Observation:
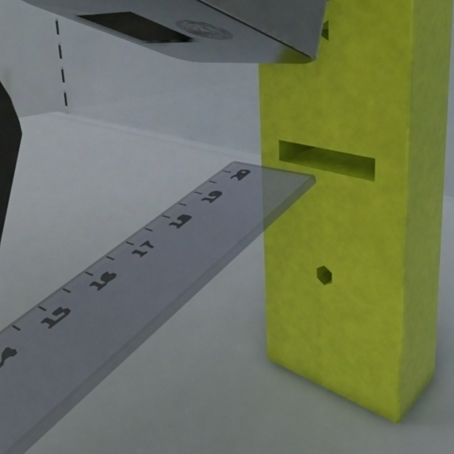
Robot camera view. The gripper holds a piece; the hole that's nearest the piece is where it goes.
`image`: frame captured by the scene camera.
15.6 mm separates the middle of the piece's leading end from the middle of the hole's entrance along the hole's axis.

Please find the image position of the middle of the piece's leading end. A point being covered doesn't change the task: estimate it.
[273, 170]
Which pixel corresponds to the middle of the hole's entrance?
[324, 159]
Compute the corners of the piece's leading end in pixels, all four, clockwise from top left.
[233, 160], [316, 175], [317, 181], [235, 166]
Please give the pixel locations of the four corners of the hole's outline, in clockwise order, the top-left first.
[278, 139], [375, 158], [374, 181], [279, 160]
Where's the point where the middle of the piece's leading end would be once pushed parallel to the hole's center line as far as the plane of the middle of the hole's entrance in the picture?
[311, 155]
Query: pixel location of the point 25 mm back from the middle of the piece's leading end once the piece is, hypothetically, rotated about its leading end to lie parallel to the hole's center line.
[194, 200]
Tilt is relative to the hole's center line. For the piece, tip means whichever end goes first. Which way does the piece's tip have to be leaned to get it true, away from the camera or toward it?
Away
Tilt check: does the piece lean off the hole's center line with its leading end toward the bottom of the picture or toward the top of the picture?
Up
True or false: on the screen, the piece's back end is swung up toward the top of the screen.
False
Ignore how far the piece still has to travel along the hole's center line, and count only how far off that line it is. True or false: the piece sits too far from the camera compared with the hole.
True
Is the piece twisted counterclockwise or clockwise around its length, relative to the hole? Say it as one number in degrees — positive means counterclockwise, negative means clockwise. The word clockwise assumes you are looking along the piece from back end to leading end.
3
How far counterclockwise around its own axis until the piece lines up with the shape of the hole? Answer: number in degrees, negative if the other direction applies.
-3
